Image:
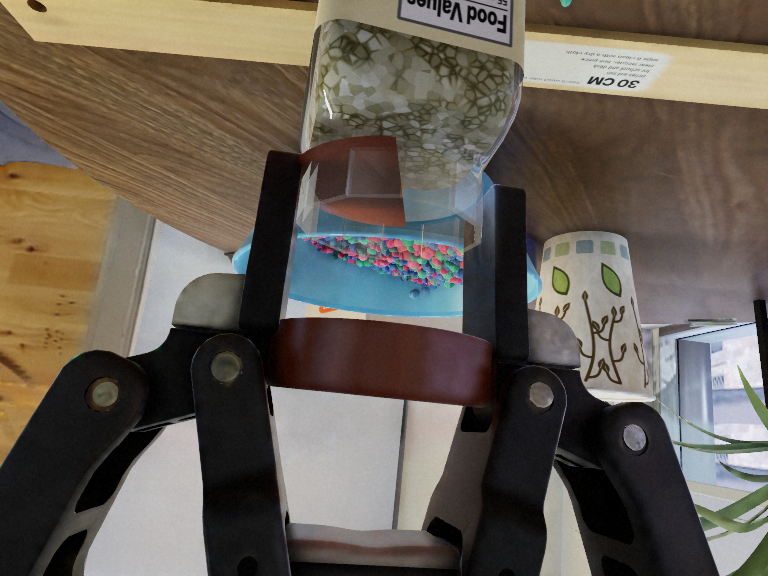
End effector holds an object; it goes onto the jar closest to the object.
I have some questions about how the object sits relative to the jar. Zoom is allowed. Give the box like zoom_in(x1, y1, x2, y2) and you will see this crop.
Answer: zoom_in(220, 110, 600, 490)
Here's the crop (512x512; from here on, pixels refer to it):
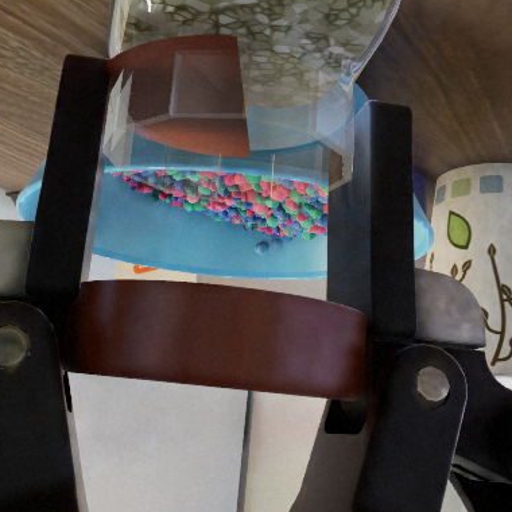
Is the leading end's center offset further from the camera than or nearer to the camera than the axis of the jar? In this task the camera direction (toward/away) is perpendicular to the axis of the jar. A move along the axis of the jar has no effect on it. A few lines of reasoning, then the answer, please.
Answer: Leading end at (217, 304), jar at (228, 165)
Gap along the axis ≈ 21.3 mm
Pushed straight on, it lands at (228, 172)
Its miss has a component of 7.4 px further from the camera
Scale that way ≈ 2.17 px/mm
Offset = 7.4 / 2.17 = 3.4 mm
So: Further
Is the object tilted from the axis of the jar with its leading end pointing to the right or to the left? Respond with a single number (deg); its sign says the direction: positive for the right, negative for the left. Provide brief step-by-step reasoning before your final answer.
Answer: Leading end at (217, 304)
10 mm back along its center line: (210, 371)
If it were straight, that would be at (211, 371)
The difference has a component of 0.7 px to the left
At about 6.71 px/mm, that's 0.7 / 6.71 = 0.1 mm
Its rear end leans asin(0.1 / 10) = 1° that way, so its leading end points to the right
So: 1
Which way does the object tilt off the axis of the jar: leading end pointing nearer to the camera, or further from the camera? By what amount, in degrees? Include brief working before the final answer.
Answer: If it were straight, the object would be seen about 81° from end-on
It's seen about 83° from end-on
Its rear end leans 83 - 81 = 2° further from the camera, so its leading end points nearer to the camera
So: Nearer, 2°
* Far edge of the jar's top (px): (225, 202)
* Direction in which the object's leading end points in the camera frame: [0.09, -0.97, 0.21]
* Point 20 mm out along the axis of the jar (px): (217, 292)
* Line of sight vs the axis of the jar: 70°
